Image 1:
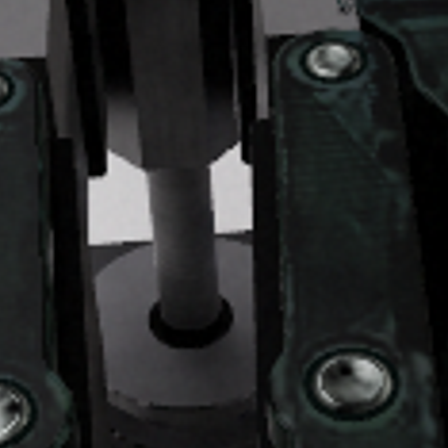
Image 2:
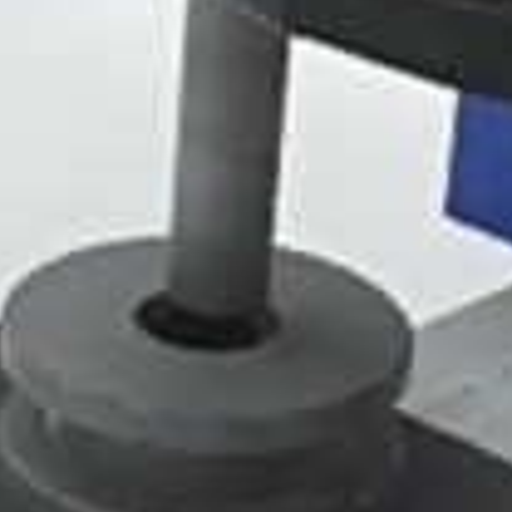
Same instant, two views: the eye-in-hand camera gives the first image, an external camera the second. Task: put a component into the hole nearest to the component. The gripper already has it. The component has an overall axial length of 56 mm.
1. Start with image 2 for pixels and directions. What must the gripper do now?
It's lined up and straight, so guide it straight in.
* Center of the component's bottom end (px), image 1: (190, 314)
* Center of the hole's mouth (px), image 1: (190, 318)
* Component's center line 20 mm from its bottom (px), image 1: (177, 167)
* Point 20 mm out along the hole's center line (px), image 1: (176, 172)
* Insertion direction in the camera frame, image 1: [0.07, 0.84, 0.54]
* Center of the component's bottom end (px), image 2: (216, 305)
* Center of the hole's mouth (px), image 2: (207, 319)
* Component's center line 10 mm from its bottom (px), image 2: (228, 143)
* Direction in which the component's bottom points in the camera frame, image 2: [-0.06, 0.87, 0.49]
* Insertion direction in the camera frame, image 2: [-0.05, 0.87, 0.49]
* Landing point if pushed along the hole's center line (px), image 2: (214, 321)
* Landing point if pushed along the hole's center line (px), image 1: (191, 321)
